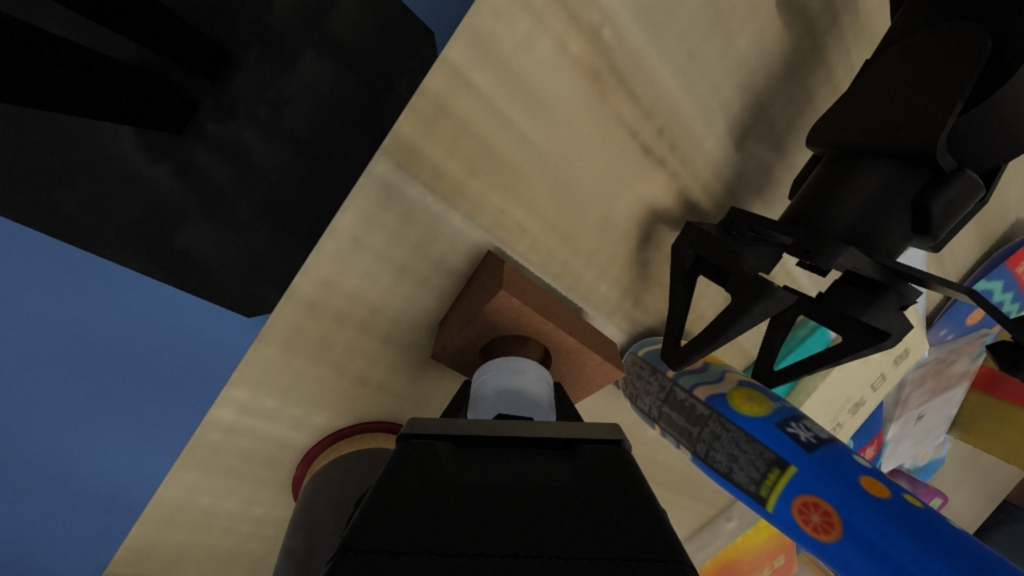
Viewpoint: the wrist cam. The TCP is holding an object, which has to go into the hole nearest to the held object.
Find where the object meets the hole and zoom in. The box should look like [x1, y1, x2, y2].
[420, 270, 580, 430]
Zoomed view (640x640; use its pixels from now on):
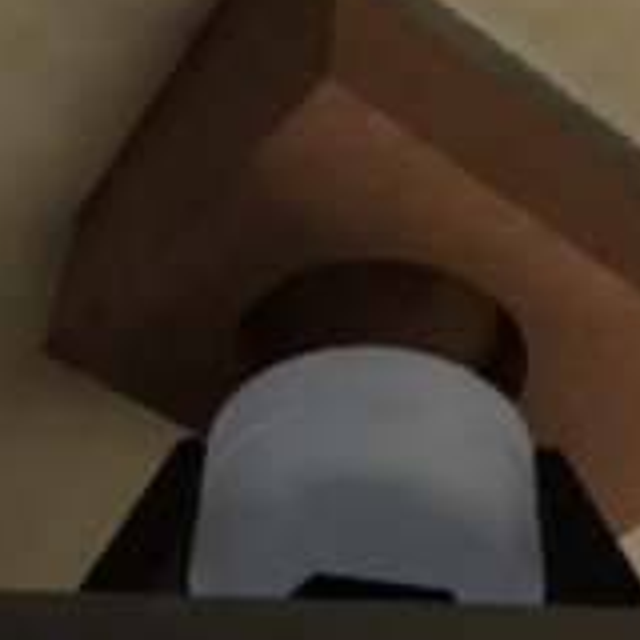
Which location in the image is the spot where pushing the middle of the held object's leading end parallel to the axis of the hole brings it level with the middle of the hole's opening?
(374, 326)
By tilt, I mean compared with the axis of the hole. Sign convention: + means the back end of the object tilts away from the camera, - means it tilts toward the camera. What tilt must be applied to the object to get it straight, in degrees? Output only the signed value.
+4
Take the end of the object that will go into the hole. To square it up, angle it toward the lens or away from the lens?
Toward the lens
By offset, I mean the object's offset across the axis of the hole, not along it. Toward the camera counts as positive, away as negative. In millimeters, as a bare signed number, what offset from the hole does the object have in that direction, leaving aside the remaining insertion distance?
8.1
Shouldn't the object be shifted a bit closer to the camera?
No
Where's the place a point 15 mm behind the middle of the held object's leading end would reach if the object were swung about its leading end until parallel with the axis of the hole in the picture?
(365, 569)
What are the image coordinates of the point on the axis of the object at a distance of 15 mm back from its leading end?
(367, 563)
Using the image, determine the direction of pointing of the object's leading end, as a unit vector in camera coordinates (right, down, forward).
[0.02, -0.54, 0.84]
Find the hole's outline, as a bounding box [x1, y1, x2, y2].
[229, 258, 528, 459]
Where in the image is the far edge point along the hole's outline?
(374, 459)
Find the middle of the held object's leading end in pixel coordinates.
(369, 461)
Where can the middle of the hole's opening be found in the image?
(378, 365)
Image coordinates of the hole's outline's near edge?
(382, 258)
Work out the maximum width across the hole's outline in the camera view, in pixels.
299 px
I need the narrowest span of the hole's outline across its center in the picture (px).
200 px
